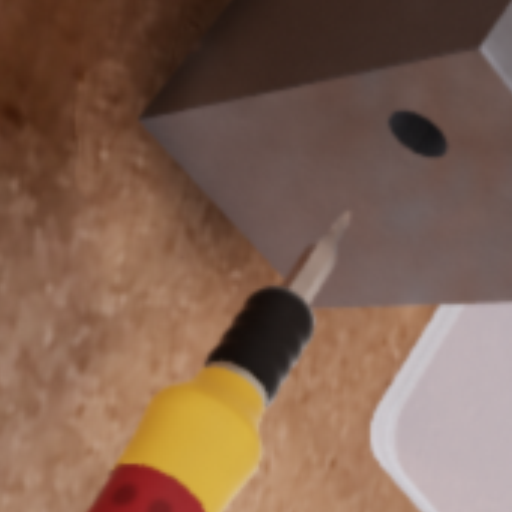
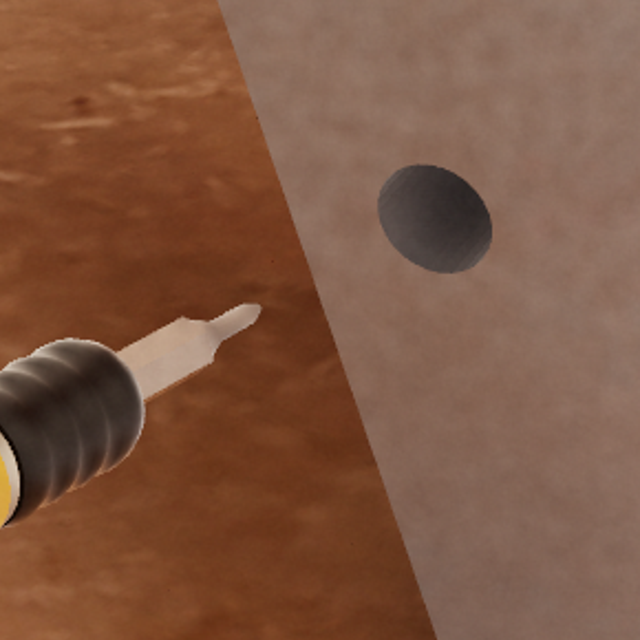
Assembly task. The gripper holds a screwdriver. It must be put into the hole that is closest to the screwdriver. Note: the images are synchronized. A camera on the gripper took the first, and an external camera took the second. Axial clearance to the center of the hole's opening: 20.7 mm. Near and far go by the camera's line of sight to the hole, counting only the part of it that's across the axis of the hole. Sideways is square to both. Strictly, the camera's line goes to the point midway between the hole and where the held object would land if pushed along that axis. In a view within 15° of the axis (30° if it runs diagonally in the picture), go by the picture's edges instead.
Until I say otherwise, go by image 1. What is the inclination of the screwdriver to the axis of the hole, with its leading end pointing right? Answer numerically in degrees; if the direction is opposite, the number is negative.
-1

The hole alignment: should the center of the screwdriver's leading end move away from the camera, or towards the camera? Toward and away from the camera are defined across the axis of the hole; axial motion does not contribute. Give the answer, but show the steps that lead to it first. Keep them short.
Image 1: leading end at (348,212), hole at (417,134)
Image 2: leading end at (258,307), hole at (434,219)
Let g be the gap along the axis, d the offset away from image 1's camera, and s the offset to the right in image 1
s ≈ -1.9 mm
In image 1 it looks 14.6 mm out along the axis: 0.85 g + 0.53 d = 14.6
In image 2 it looks -5.9 mm across the axis (right is positive): 0.99 d + 0.16 s = -5.9
Solving: g = 20.7 mm, d = -5.7 mm
Answer: away

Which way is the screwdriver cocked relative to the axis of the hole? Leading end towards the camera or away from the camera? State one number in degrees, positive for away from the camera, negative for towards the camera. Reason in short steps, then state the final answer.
If it were straight, the screwdriver would be seen about 62° from end-on
It's seen about 49° from end-on
Its back end leans 62 - 49 = 13° towards the camera, so its leading end points away from the camera
Answer: 13
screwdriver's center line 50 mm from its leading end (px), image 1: (178,473)
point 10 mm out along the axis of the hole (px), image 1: (385,182)
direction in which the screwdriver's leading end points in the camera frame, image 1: [0.44, -0.63, 0.64]
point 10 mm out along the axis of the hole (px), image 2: (382,280)
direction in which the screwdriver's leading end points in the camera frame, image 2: [0.62, -0.33, 0.71]
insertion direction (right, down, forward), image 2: [0.49, -0.51, 0.70]
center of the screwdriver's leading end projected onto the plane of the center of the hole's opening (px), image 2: (371,179)
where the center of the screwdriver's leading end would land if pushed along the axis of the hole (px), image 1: (418,110)
